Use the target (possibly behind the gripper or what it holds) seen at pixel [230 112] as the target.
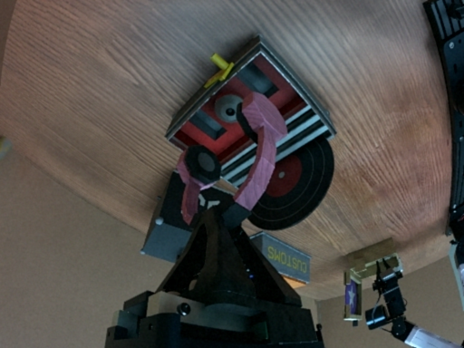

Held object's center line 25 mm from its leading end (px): [227, 147]
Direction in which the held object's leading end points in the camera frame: [0.08, -0.73, 0.68]
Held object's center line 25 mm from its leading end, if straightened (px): [227, 147]
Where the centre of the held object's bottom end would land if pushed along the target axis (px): [231, 115]
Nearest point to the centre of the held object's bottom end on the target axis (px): [228, 128]
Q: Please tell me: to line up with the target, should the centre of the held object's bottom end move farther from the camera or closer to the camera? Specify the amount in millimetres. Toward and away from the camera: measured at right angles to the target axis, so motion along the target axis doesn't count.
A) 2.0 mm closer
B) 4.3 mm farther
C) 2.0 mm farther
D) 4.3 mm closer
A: D
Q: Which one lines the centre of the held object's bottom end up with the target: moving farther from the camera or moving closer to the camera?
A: Closer
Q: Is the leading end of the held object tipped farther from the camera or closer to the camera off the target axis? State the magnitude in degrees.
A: 0 degrees
